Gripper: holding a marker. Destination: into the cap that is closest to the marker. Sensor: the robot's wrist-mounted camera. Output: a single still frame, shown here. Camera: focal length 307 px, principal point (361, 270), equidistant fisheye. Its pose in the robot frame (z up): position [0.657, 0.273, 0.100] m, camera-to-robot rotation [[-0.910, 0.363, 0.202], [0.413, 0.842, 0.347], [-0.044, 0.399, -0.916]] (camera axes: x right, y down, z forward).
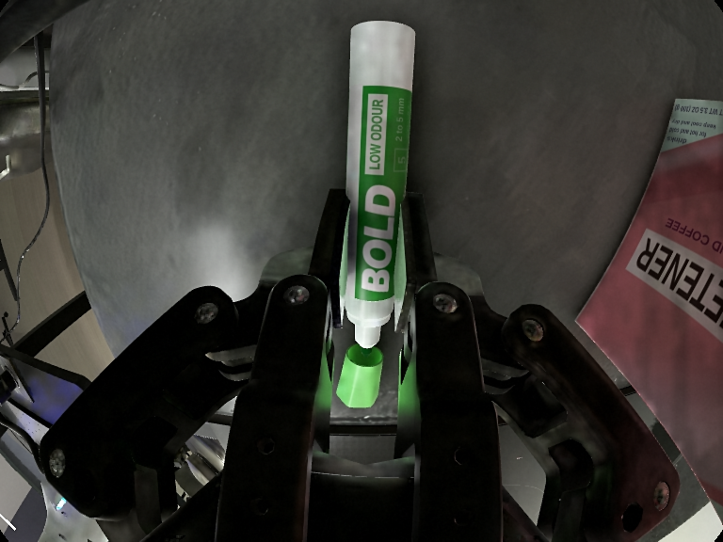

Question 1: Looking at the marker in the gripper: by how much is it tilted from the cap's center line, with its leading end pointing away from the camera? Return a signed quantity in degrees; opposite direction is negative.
1
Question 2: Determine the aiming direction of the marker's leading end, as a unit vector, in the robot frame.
[0.45, 0.89, -0.02]
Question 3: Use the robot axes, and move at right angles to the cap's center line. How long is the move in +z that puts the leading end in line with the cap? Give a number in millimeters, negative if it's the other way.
-3.5
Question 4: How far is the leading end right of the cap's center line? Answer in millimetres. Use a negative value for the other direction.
0.5
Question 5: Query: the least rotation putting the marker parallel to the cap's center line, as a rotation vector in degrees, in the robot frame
[1, 0, -6]
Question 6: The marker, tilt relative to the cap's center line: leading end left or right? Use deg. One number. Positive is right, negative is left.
6
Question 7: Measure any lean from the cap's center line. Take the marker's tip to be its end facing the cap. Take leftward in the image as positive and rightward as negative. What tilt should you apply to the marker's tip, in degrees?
6°
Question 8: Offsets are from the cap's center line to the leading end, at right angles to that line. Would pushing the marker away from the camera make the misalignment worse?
No
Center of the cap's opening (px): (365, 354)
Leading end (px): (366, 356)
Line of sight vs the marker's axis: 50°
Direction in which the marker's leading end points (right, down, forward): [-0.04, 0.91, 0.42]
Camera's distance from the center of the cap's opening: 12.4 cm
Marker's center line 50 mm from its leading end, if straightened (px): (389, 232)
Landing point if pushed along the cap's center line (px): (365, 360)
